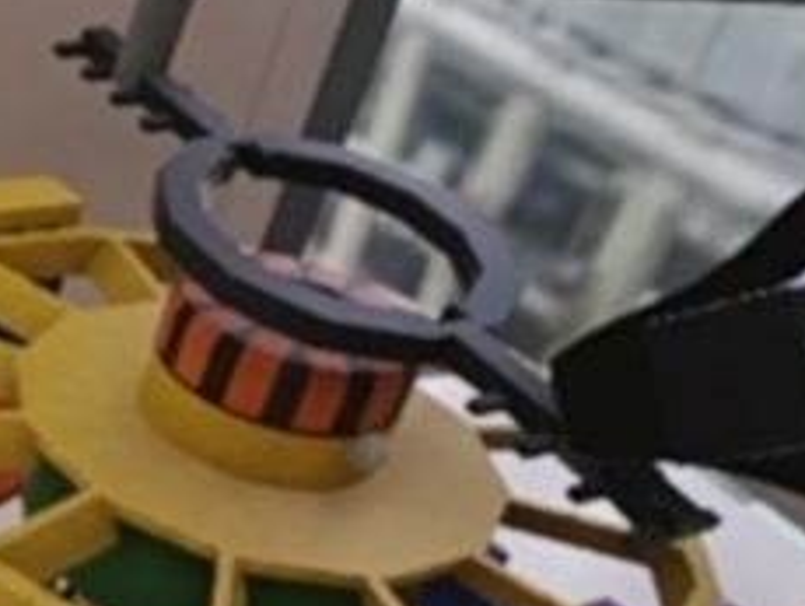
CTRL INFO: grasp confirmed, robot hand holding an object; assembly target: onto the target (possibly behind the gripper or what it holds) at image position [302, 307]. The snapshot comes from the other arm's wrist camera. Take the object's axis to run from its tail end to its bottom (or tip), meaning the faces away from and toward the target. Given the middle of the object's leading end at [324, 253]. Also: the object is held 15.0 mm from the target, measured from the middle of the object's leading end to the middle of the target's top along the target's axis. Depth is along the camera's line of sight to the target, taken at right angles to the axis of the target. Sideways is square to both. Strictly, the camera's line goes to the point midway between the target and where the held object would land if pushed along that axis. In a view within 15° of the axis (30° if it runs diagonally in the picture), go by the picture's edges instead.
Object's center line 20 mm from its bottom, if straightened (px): [355, 175]
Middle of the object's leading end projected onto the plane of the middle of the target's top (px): [303, 308]

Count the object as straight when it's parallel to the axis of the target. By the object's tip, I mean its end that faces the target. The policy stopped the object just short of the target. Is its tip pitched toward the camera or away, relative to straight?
Its tip is pitched away from the camera.

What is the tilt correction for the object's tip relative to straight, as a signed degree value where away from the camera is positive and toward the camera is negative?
-6°

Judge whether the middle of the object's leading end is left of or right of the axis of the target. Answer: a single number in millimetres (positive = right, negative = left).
0.3

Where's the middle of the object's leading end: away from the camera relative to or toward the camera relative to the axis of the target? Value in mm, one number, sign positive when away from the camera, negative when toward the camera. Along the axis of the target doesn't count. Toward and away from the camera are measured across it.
-0.7

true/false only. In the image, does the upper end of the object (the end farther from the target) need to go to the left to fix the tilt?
true

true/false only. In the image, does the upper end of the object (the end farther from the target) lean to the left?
false
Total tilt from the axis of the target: 7°
